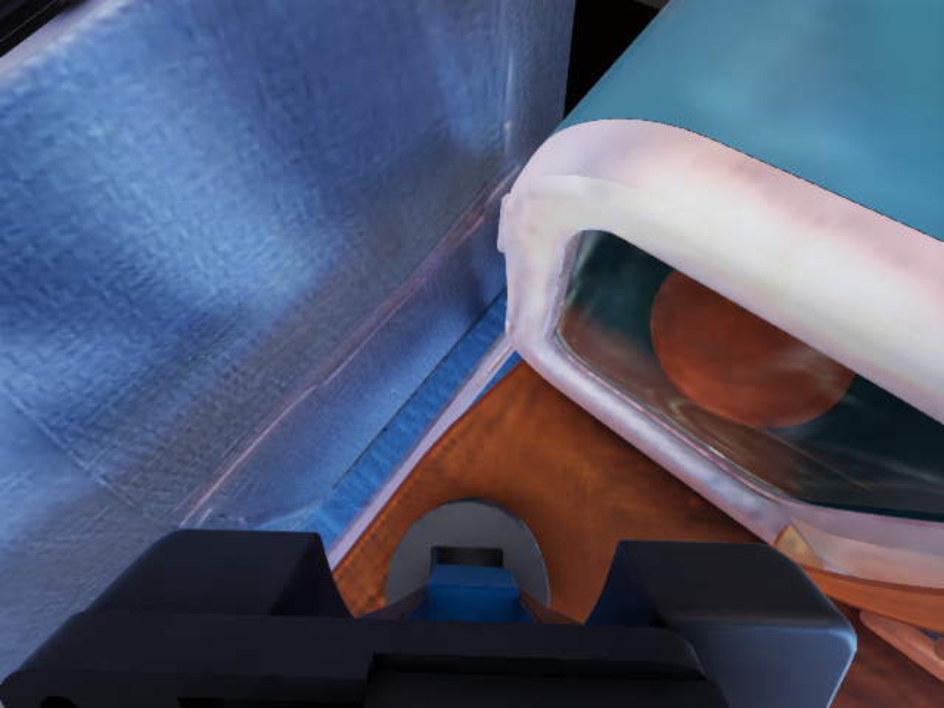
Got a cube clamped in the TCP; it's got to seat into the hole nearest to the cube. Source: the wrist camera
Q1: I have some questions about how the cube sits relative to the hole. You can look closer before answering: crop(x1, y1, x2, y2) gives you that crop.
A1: crop(330, 468, 570, 708)
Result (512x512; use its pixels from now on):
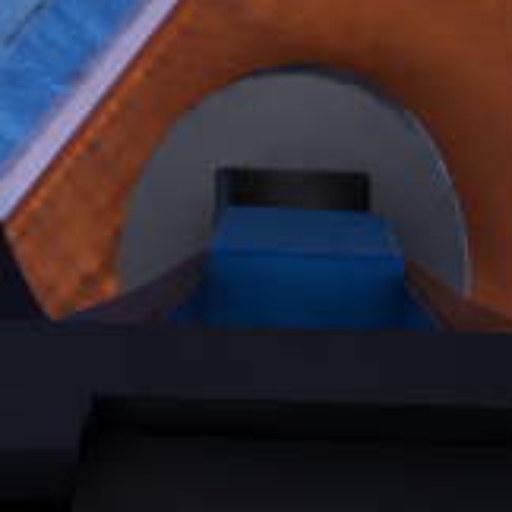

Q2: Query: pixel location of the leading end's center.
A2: (302, 302)

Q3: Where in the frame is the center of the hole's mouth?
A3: (290, 258)

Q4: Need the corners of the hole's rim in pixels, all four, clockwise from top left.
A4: (214, 167), (369, 172), (370, 356), (207, 348)

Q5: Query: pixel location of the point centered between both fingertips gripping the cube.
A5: (296, 273)

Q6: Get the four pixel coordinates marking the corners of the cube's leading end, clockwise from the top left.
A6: (226, 204), (386, 212), (383, 406), (213, 396)

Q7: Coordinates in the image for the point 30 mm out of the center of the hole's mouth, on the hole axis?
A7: (270, 316)

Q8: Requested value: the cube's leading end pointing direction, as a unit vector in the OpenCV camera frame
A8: [0.01, 0.29, 0.96]

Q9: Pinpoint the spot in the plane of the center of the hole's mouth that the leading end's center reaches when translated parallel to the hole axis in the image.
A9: (305, 287)

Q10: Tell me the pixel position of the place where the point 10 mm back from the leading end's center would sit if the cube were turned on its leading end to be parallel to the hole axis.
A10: (296, 323)

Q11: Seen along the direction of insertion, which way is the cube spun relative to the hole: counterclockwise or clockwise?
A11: It's spun clockwise.

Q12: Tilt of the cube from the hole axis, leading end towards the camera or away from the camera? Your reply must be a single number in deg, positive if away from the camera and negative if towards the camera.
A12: 2

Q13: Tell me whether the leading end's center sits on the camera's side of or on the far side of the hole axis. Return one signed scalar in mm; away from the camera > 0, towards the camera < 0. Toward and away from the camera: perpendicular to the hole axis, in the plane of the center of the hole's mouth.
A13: 4

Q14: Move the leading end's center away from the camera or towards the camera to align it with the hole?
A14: Towards

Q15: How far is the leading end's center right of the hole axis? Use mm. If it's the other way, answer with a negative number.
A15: 4

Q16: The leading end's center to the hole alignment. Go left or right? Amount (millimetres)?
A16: 4 mm left
